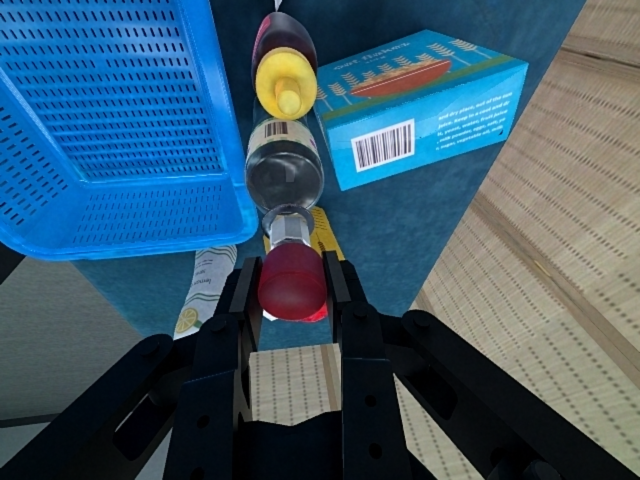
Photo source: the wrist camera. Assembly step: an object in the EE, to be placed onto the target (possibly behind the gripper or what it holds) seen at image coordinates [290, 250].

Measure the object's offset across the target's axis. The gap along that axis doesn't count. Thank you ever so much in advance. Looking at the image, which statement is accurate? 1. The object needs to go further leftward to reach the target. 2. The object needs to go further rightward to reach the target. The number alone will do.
1

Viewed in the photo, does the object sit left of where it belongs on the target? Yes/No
No

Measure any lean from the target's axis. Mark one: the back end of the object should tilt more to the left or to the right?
right

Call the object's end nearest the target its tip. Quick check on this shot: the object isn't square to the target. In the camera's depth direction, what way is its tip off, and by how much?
Away from the camera, 14°

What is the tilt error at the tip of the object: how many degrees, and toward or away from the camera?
14° away from the camera

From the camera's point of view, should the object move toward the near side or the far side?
Toward the far side.

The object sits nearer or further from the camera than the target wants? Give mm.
Nearer, 12 mm.

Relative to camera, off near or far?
Near
